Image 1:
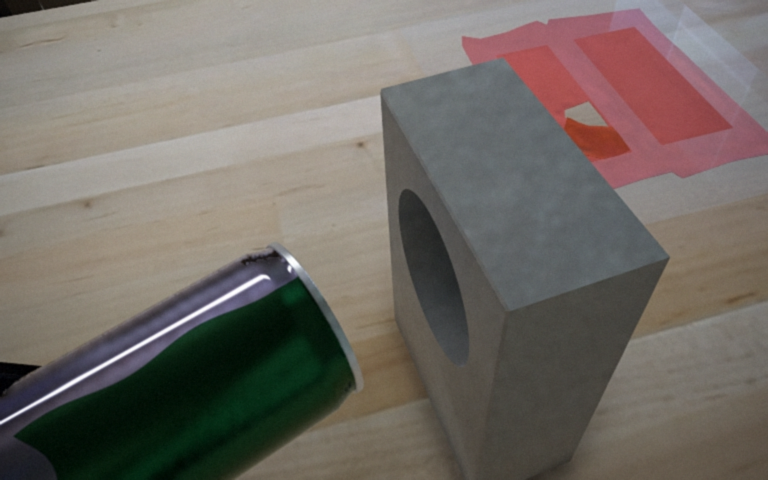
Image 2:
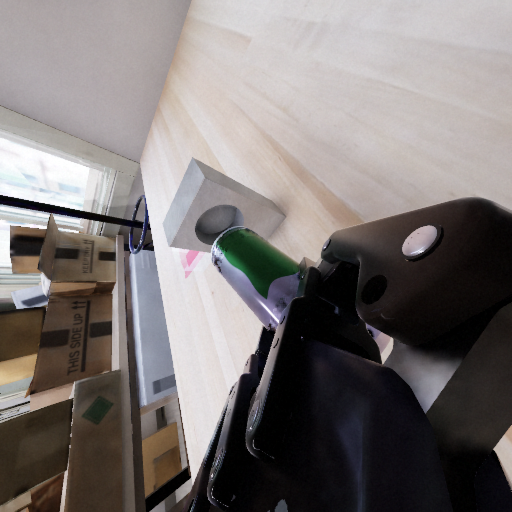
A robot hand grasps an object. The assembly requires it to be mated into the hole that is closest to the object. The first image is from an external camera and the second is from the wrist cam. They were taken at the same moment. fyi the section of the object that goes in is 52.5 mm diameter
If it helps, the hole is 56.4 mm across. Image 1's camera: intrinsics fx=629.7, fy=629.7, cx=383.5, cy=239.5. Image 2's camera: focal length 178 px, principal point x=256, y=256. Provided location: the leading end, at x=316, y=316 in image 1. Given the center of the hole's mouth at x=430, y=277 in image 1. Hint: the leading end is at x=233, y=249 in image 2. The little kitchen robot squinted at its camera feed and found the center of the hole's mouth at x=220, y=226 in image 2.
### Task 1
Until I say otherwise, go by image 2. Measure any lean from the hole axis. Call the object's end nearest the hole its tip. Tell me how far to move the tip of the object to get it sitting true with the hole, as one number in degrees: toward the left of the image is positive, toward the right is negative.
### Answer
-13°
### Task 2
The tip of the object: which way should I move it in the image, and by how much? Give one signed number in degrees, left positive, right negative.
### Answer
-13°
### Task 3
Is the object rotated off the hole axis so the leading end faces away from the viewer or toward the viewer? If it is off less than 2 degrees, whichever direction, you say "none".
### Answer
Away
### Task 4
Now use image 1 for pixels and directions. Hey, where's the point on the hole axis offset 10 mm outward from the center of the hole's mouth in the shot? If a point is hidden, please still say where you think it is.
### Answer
x=400, y=287
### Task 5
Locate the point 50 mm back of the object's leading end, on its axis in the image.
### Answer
x=159, y=412
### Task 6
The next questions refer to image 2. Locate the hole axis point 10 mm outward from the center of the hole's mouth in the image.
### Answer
x=224, y=232
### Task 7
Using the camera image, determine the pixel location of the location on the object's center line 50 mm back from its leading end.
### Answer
x=265, y=278
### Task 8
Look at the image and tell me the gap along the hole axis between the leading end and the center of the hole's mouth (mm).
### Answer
37 mm
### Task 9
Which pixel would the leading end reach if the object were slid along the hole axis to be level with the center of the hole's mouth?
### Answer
x=221, y=226
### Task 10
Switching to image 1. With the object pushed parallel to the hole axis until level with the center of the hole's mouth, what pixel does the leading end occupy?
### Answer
x=431, y=279
